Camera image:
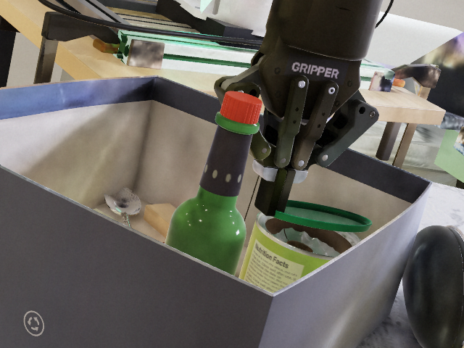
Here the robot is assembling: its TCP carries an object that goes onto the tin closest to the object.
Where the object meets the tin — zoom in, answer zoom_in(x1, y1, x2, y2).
zoom_in(200, 70, 410, 280)
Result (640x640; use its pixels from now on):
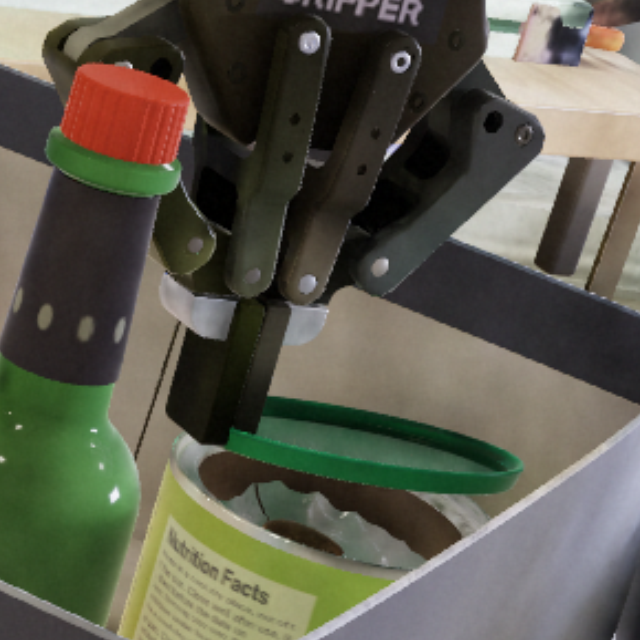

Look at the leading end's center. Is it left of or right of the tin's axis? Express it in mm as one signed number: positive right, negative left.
-0.4

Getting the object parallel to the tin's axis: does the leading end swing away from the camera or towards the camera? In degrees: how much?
away, 10°

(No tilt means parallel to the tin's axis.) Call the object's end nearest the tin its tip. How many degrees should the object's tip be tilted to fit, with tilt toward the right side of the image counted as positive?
-7°

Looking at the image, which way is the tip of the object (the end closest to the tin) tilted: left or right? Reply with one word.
right

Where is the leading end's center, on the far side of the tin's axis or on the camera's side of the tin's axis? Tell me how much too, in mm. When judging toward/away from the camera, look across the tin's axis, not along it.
far side, 1.1 mm
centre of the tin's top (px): (336, 492)
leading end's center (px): (346, 454)
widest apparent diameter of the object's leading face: 340 px
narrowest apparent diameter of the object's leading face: 51 px
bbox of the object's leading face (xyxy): [180, 415, 514, 496]
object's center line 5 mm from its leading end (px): (350, 434)
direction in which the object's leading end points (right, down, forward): [-0.17, 0.98, 0.12]
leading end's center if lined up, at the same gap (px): (347, 456)
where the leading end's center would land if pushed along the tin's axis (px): (335, 490)
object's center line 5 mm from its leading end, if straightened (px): (352, 436)
